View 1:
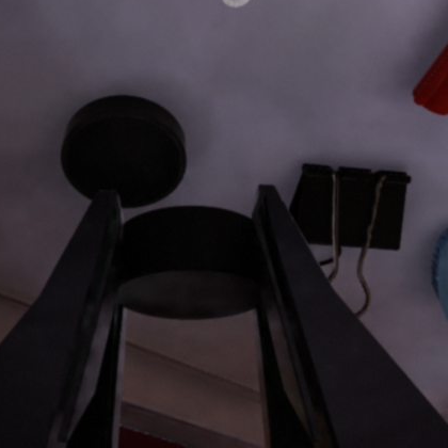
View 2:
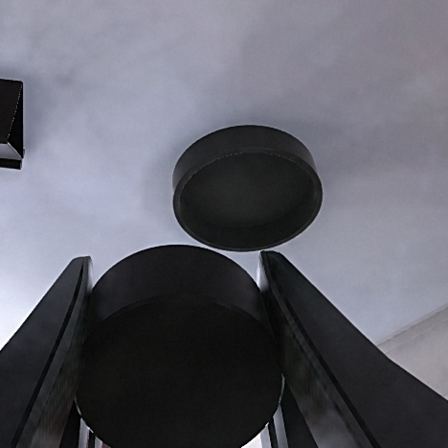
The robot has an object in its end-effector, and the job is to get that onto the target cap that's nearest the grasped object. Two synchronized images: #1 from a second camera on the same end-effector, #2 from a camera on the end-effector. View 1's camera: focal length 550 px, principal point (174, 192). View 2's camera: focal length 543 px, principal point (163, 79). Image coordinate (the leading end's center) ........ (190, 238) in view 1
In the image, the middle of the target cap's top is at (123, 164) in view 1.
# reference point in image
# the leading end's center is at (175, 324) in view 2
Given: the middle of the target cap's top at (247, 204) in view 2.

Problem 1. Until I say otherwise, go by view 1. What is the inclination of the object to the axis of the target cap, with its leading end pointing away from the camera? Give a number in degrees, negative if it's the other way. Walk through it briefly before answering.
If it were straight, the object would be seen about 47° from end-on
It's seen about 66° from end-on
Its tail end leans 66 - 47 = 19° away from the camera, so its leading end points toward the camera
Answer: -19

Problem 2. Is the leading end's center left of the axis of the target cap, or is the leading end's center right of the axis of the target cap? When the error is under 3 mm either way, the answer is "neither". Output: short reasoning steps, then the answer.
Leading end at (190, 238), target cap at (123, 164)
Gap along the axis ≈ 26.3 mm
Pushed straight on, it lands at (186, 160)
Its miss has a component of 62.3 px right
Scale that way ≈ 4.03 px/mm
Offset = 62.3 / 4.03 = 15.5 mm
Answer: Right

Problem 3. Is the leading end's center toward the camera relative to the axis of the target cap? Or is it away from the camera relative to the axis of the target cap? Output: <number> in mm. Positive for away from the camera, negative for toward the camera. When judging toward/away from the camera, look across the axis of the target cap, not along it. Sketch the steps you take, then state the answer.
View 1: leading end at (190, 238), target cap at (123, 164)
View 2: leading end at (175, 324), target cap at (247, 204)
Let g be the gap along the axis, d the offset away from view 1's camera, and s the offset to the right in view 1
s ≈ 15.5 mm
In view 1 it looks 14.6 mm out along the axis: 0.64 g + 0.77 d - 0.07 s = 14.6
In view 2 it looks 17.8 mm out along the axis: 0.74 g - 0.65 d - 0.17 s = 17.8
Solving: g = 26.3 mm, d = -1.5 mm
Answer: -1.5
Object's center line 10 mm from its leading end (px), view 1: (190, 283)
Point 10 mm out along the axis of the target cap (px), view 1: (121, 191)
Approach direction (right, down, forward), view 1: [-0.02, -0.68, 0.74]
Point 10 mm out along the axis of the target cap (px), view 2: (254, 243)
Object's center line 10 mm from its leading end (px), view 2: (177, 370)
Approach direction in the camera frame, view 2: [0.00, -0.56, 0.83]
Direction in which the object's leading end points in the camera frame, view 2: [-0.02, -0.28, 0.96]
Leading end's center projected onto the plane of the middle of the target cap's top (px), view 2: (173, 206)
